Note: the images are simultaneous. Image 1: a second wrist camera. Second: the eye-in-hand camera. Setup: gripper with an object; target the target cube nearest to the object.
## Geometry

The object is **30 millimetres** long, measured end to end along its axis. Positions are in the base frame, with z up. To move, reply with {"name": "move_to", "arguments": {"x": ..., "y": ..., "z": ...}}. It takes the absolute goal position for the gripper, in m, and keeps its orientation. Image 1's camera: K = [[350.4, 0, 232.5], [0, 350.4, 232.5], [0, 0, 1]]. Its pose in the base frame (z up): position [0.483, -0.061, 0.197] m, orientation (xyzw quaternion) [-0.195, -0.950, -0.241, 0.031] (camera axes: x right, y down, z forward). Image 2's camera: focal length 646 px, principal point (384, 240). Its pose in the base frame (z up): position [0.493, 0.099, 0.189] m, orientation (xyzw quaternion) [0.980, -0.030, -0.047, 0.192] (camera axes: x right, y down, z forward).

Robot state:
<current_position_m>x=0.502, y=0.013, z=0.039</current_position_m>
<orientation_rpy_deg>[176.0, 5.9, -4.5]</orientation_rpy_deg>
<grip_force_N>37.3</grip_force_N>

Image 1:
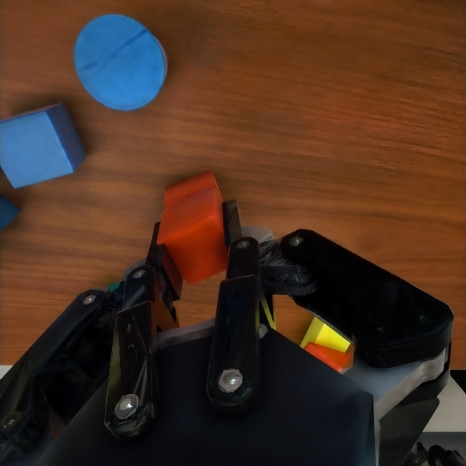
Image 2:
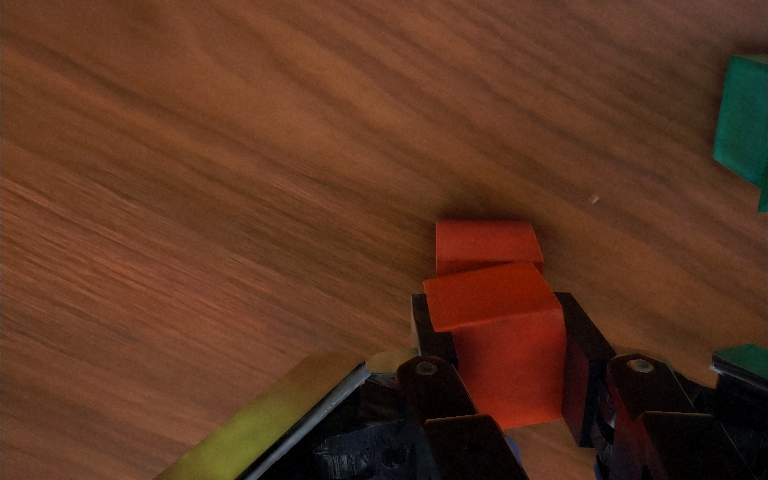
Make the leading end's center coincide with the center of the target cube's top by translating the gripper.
{"name": "move_to", "arguments": {"x": 0.503, "y": 0.014, "z": 0.036}}

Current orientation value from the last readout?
[176.0, 5.9, -4.5]
